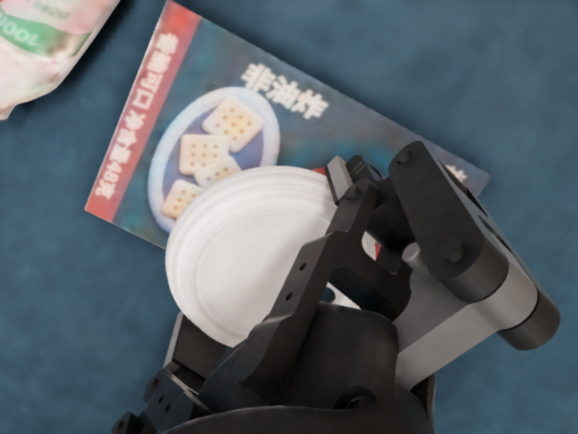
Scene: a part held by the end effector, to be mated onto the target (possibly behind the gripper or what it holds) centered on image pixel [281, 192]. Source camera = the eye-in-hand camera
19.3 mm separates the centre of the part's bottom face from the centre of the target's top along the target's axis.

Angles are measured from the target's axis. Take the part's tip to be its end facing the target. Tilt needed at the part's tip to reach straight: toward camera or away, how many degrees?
Away, 12°
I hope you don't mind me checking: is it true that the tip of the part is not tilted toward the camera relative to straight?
No
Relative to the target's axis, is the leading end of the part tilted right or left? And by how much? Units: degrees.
left, 13°
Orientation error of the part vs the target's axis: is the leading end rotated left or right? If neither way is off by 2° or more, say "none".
left
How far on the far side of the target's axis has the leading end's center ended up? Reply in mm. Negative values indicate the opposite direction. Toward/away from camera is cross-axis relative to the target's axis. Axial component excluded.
23.6
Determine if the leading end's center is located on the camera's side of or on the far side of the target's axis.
far side
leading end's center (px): (272, 261)
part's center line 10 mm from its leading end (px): (275, 276)
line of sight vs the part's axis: 36°
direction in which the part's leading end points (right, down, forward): [-0.14, -0.50, 0.85]
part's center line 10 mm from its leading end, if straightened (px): (270, 270)
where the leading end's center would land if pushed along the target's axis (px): (275, 245)
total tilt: 18°
